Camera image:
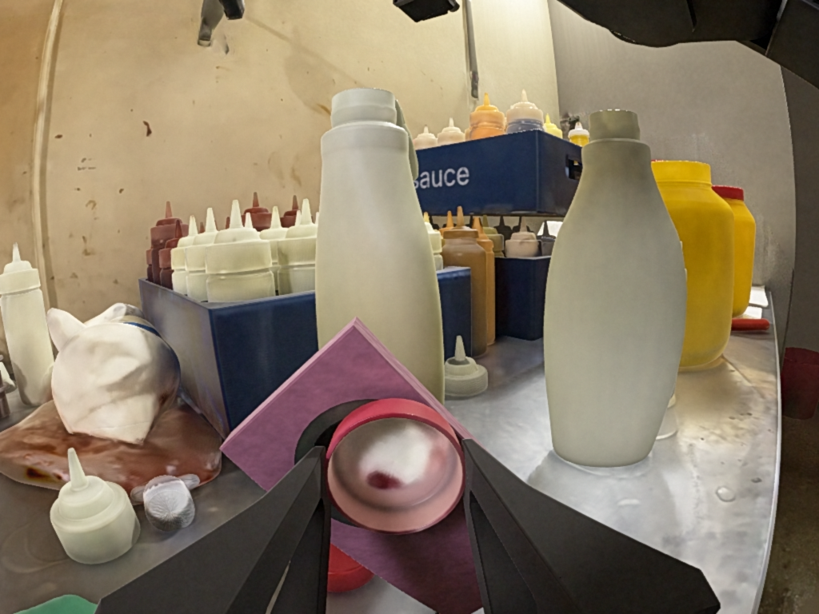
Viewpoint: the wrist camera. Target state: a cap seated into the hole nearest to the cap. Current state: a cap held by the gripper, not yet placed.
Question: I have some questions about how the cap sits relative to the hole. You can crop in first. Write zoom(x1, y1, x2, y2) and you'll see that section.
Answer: zoom(260, 260, 530, 530)
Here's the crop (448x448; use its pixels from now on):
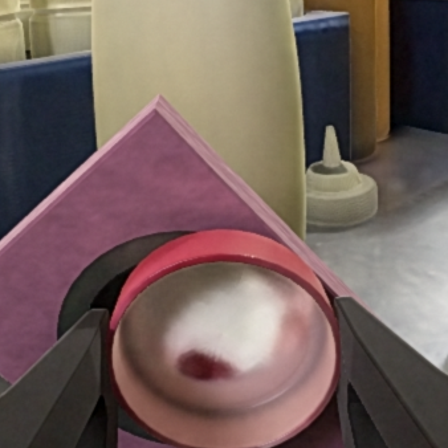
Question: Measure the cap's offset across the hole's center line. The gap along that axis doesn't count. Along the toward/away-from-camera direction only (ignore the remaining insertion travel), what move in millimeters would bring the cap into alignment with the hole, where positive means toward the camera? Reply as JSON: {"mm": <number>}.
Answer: {"mm": -8.0}
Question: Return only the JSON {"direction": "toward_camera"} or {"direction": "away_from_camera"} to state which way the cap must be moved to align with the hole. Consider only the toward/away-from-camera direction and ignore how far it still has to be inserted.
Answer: {"direction": "away_from_camera"}
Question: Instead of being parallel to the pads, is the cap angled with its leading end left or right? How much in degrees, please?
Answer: 0°
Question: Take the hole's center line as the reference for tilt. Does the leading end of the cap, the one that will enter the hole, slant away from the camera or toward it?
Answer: away
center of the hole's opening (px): (186, 349)
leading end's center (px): (222, 324)
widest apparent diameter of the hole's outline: 212 px
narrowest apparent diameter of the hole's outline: 172 px
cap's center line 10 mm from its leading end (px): (223, 351)
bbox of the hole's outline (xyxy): [82, 255, 293, 429]
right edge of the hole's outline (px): (293, 351)
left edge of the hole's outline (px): (81, 343)
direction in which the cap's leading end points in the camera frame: [-0.05, -0.11, 0.99]
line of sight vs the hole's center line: 34°
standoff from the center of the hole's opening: 3.4 mm
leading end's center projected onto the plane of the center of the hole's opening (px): (222, 314)
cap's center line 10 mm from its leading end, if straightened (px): (223, 354)
